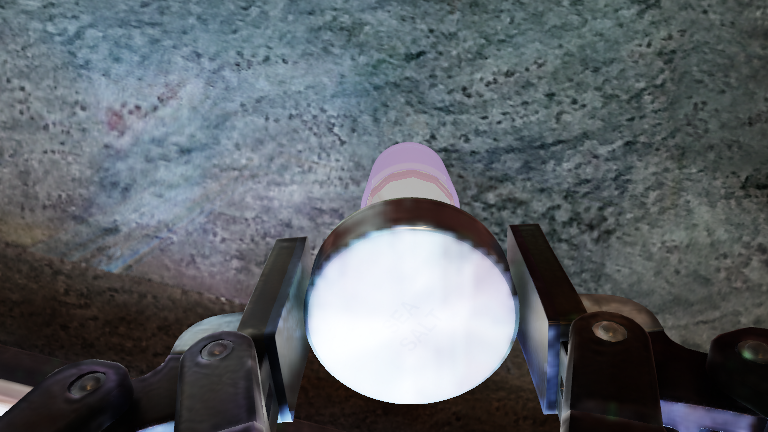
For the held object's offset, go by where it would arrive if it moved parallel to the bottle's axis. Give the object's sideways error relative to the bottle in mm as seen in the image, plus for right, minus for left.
-1.5 mm
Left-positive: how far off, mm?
1.5 mm
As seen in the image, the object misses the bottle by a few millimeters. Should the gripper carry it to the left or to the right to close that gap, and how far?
To the right, 1.5 mm
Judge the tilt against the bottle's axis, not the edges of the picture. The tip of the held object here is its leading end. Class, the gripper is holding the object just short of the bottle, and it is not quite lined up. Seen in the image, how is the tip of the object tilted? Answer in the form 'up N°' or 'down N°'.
up 10.1°
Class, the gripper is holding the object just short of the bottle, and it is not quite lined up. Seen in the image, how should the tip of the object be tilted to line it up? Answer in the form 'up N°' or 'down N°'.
down 10.1°
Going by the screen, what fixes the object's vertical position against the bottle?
Bring it lower
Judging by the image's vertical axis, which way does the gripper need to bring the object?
Down
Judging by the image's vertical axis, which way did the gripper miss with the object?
Up
